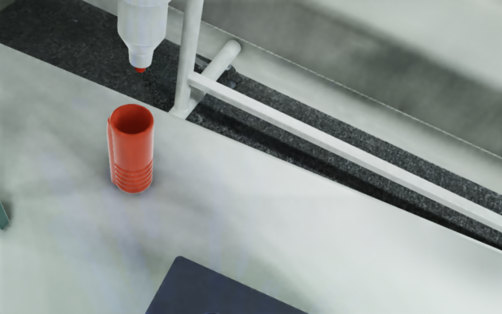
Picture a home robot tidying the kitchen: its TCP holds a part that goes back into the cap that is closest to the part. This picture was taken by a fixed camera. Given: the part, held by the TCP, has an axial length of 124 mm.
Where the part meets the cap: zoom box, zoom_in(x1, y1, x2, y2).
zoom_in(0, 0, 200, 200)
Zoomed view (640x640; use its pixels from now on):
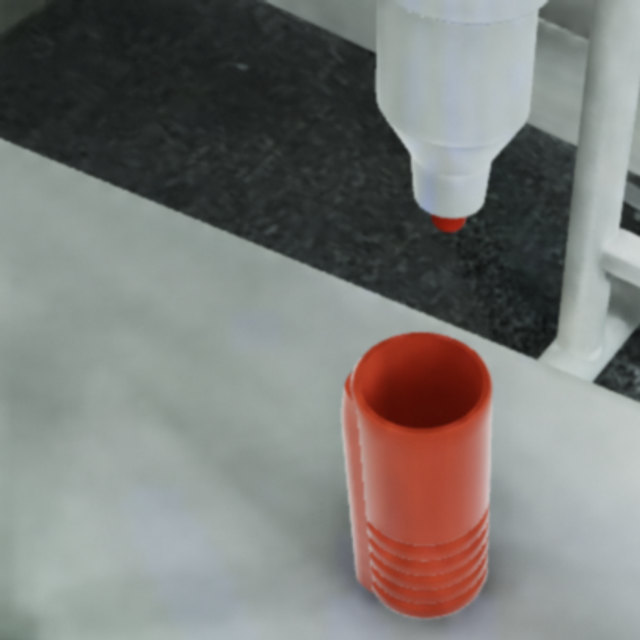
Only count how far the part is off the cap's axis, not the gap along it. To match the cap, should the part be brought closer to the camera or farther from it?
Farther
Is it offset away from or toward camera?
Toward
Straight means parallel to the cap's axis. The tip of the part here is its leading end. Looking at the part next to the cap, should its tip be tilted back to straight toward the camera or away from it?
Its tip should be tilted back away from the camera.
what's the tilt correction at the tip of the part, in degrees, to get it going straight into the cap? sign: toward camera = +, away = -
-4°
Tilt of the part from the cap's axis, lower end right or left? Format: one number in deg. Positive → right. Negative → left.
-1
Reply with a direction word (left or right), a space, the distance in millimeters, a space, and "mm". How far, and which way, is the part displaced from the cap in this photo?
right 3 mm
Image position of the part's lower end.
[448, 227]
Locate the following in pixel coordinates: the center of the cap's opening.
[422, 382]
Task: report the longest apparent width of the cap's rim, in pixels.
123 px
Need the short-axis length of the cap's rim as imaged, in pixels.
92 px
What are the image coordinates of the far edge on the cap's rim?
[422, 336]
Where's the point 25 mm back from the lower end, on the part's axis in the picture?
[457, 19]
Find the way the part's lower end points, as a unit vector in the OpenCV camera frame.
[-0.21, 0.64, 0.74]
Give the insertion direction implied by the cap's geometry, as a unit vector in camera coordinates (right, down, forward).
[-0.19, 0.58, 0.79]
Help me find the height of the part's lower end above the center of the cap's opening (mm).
32 mm
